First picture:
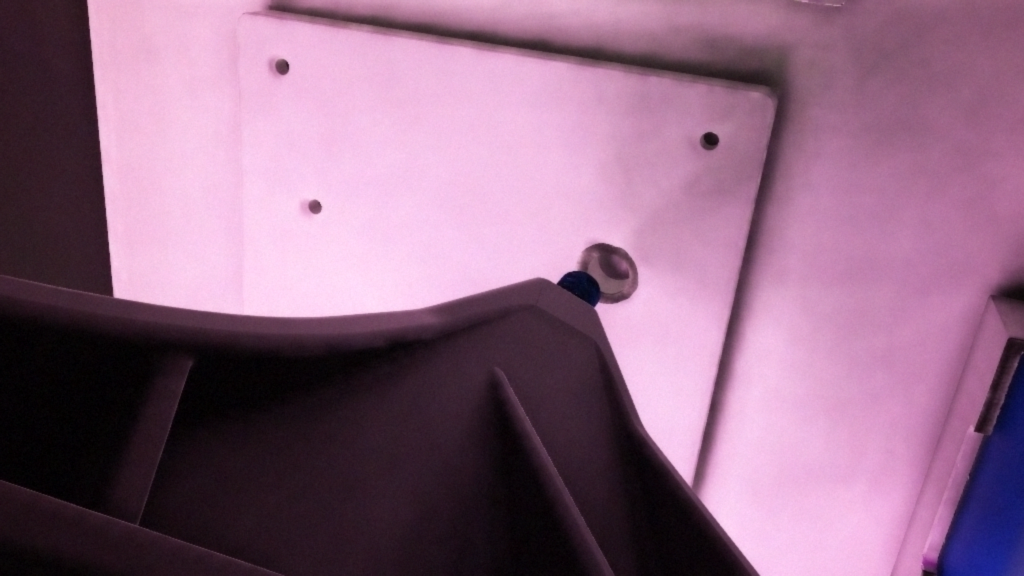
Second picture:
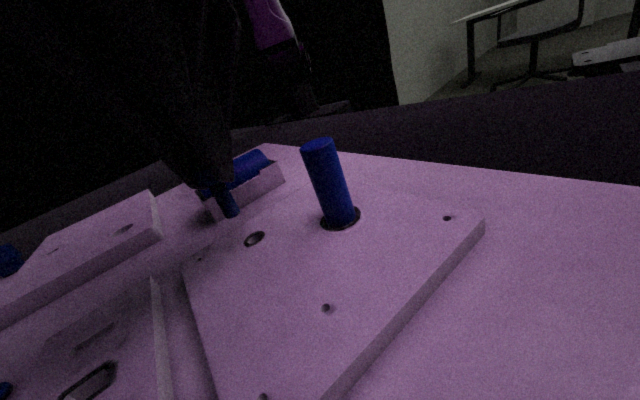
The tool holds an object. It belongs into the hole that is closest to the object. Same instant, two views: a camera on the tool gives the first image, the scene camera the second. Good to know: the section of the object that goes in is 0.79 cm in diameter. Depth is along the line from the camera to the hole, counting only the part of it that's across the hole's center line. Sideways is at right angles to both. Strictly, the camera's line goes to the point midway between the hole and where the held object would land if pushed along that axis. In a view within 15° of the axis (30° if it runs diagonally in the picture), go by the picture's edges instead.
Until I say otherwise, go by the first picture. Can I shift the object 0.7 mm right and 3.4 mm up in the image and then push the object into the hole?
No. That move goes the wrong way. Move the object 0.7 mm right and 3.4 mm down in the image. Then guide it straight in.
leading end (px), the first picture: [579, 290]
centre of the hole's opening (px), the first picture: [608, 274]
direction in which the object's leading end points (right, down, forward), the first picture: [0.35, -0.35, 0.87]
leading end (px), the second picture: [233, 214]
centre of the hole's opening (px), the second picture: [254, 238]
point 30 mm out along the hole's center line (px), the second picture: [228, 192]
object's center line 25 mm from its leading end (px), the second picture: [208, 171]
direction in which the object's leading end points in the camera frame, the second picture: [0.29, 0.84, 0.46]
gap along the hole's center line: 18.9 mm
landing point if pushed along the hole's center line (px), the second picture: [249, 242]
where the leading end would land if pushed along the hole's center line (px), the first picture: [605, 258]
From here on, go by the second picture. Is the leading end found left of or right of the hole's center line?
left
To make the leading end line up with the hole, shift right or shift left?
right
